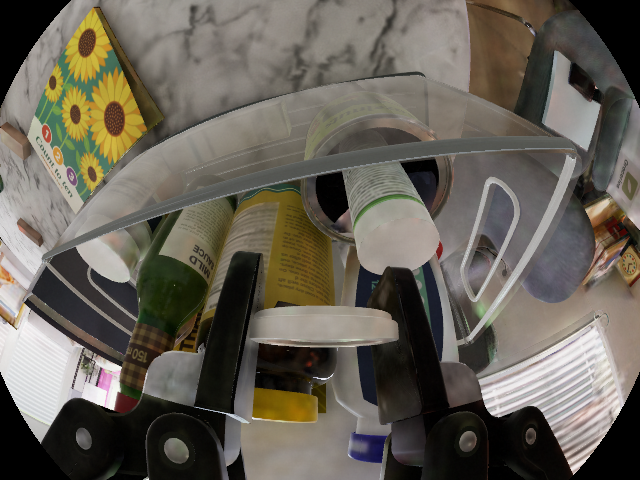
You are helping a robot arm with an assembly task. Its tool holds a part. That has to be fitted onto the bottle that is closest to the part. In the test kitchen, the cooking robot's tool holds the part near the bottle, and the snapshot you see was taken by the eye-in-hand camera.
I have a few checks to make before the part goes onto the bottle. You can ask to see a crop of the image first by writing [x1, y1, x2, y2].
[160, 120, 520, 480]
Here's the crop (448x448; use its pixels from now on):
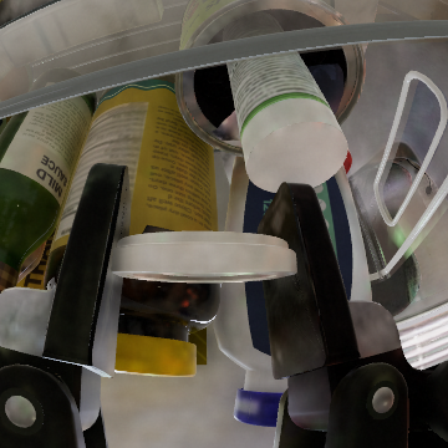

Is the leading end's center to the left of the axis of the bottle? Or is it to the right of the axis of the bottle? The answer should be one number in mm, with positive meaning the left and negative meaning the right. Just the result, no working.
+24.0

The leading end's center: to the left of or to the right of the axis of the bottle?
left

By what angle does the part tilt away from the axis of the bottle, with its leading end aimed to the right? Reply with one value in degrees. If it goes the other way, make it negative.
+5

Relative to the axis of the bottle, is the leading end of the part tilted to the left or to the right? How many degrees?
right, 5 deg

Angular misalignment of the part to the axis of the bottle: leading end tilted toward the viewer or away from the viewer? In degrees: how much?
toward, 15 deg

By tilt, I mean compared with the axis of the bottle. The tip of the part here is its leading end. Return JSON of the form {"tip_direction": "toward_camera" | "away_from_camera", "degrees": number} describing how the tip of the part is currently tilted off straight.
{"tip_direction": "toward_camera", "degrees": 15}

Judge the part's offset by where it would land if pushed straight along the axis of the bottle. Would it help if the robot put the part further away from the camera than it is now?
Yes
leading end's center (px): (202, 248)
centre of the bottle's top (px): (298, 162)
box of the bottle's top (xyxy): [246, 121, 348, 194]
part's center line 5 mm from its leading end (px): (202, 274)
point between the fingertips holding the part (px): (199, 198)
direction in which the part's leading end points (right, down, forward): [0.01, -0.88, 0.48]
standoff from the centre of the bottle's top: 27.1 mm
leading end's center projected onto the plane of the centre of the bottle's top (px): (200, 145)
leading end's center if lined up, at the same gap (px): (324, 254)
